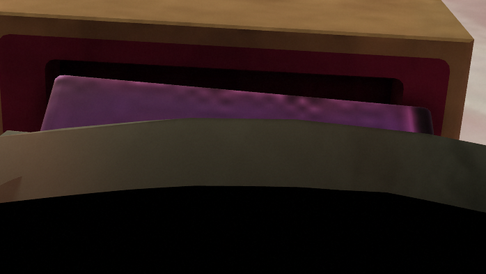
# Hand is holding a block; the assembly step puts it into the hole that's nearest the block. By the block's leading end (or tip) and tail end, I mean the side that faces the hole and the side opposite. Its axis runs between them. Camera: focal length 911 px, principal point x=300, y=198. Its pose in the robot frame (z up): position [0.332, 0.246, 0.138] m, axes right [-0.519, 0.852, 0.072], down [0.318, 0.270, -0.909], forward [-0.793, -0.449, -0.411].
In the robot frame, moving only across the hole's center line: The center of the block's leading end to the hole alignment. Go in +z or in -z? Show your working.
Move right ≈ -3.0 mm, along [-0.56, 0.83, -0.02]
Move away from the camera ≈ 2.6 mm, along [0.01, -0.02, -1.00]
z: -3.0 × -0.02 + 2.6 × -1.0 = -2.5 mm
Final answer: -z
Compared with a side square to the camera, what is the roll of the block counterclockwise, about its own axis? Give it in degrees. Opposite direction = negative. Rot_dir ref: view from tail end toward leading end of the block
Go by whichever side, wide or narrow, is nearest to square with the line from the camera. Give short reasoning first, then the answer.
Across its leading end, its midline runs from x=60, y=143 to x=413, y=172
Square to the camera, that would run from x=60, y=146 to x=414, y=169
So it's rolled about 1° clockwise
Final answer: -1
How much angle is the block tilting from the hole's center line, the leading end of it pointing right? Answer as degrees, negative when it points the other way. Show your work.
Leading end at x=240, y=157
10 mm back along its center line: x=237, y=198
If it were straight, that would be at x=239, y=180
The difference has a component of 0.1 px left
At about 5.9 px/mm, that's 0.1 / 5.9 = 0.0 mm
Its tail end leans asin(0.0 / 10) = 0° that way
Final answer: 0
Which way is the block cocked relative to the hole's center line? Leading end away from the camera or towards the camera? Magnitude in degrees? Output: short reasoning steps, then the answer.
If it were straight, the block would be seen about 22° from end-on
It's seen about 44° from end-on
Its tail end leans 44 - 22 = 22° away from the camera, so its leading end points towards the camera
Final answer: 22 deg towards
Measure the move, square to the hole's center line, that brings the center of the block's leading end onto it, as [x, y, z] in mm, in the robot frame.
[1.7, -2.6, -2.6]
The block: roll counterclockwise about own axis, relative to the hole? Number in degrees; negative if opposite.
-2
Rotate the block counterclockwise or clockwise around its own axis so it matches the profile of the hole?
Counterclockwise
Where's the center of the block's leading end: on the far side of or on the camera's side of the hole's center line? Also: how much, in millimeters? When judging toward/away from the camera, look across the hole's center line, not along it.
2.6 mm to the camera's side
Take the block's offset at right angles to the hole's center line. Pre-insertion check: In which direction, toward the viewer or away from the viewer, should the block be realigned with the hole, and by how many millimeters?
Away from the viewer, 2.6 mm
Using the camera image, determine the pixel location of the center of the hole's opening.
x=223, y=154
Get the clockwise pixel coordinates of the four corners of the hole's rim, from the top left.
x=44, y=58, x=404, y=78, x=385, y=239, x=52, y=225
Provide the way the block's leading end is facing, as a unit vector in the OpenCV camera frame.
[0.00, -0.73, 0.68]
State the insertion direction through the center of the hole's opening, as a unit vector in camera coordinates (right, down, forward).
[-0.04, -0.41, 0.91]
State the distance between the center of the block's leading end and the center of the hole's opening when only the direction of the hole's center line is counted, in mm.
7.9
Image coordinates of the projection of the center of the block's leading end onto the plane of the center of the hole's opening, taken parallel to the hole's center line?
x=240, y=142
